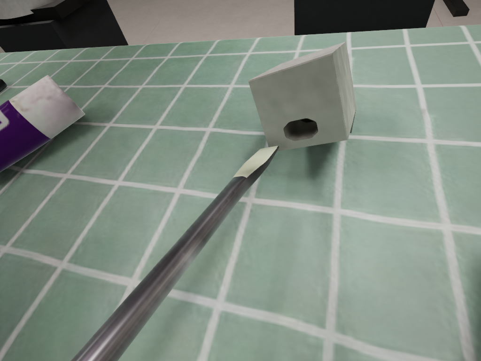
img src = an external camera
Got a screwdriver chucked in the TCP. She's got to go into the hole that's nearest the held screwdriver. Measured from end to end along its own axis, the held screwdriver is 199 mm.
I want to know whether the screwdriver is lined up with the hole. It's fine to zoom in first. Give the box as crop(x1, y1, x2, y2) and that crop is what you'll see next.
crop(200, 100, 330, 230)
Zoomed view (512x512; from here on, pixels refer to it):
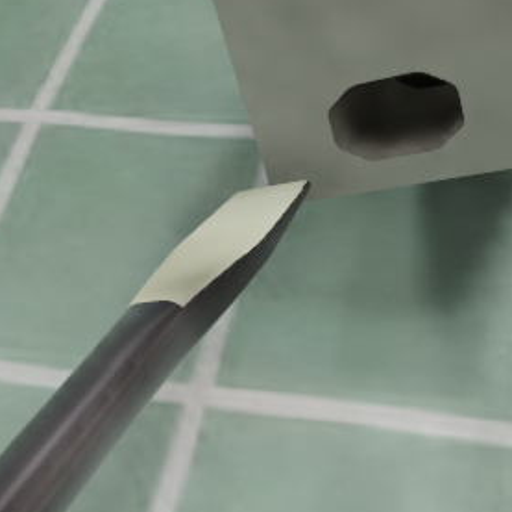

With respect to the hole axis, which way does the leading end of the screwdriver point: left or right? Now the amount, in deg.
right, 1°

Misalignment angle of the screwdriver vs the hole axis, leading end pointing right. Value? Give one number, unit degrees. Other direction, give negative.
+1

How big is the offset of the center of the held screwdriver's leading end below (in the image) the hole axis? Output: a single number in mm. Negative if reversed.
+5

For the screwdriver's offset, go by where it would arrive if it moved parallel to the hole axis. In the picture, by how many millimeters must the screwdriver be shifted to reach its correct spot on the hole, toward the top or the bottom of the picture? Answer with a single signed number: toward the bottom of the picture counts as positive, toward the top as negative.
-5 mm

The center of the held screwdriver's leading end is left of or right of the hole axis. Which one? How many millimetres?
left, 9 mm

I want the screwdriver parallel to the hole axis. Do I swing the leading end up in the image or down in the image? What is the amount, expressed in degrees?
down, 1°

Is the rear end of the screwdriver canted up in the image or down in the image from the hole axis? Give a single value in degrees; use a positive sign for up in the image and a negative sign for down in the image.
-1
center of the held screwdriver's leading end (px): (273, 190)
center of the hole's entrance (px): (394, 117)
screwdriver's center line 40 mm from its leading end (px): (72, 435)
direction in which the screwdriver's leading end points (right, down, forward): [0.42, -0.50, 0.75]
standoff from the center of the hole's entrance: 10 mm
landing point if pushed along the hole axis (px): (305, 150)
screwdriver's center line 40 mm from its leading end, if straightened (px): (79, 427)
